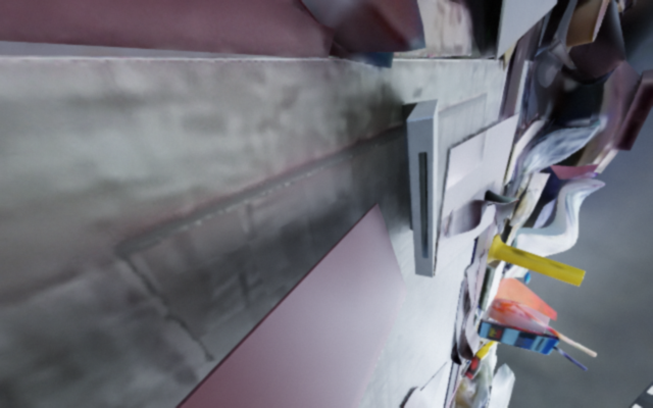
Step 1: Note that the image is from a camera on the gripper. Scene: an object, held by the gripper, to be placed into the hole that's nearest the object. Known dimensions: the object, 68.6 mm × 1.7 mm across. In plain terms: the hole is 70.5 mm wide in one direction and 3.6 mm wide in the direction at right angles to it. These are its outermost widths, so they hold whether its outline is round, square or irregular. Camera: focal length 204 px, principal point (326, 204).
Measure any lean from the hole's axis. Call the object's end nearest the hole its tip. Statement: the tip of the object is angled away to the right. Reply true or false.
true

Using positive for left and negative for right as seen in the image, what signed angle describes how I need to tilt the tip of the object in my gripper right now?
10°

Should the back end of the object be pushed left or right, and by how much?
Right, 10°

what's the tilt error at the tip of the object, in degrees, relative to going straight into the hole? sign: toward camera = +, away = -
-4°

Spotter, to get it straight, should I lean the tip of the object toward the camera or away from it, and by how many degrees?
Toward the camera, 4°

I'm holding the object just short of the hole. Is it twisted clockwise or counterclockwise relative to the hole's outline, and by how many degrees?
Counterclockwise, 13 degrees.

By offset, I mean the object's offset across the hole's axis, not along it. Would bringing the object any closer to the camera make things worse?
No

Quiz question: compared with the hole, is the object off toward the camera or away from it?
Away from it

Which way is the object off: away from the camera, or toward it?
away

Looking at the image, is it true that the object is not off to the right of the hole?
Yes

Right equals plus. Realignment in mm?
11.9 mm
